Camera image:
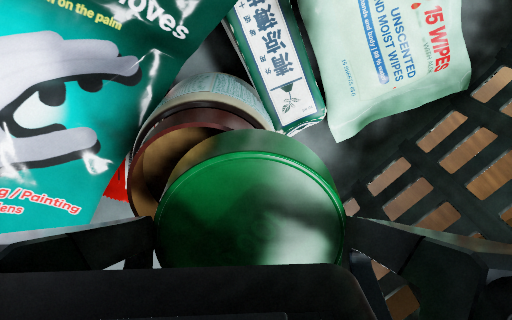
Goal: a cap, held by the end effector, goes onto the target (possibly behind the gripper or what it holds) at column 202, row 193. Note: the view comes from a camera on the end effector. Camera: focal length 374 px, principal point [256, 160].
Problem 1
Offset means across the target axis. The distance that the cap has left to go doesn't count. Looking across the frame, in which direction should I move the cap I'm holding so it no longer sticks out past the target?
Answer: To the left.
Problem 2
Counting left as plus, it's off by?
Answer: -19 mm
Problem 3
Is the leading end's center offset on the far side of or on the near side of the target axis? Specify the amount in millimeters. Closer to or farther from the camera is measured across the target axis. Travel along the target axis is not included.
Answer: 3 mm to the far side
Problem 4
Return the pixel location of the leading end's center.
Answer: [250, 210]
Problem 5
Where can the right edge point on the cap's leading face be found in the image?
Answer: [336, 216]
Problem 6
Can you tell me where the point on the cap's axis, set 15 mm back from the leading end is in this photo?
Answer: [250, 233]
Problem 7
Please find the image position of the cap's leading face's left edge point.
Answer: [163, 204]
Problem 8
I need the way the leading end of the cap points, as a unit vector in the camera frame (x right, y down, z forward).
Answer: [-0.01, -0.40, 0.92]
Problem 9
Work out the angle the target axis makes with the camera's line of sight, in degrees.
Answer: 30
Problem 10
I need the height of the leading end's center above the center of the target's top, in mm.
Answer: 5
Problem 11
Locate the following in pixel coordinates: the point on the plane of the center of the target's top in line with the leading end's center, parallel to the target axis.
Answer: [250, 203]
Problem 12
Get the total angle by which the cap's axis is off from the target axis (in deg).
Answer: 2
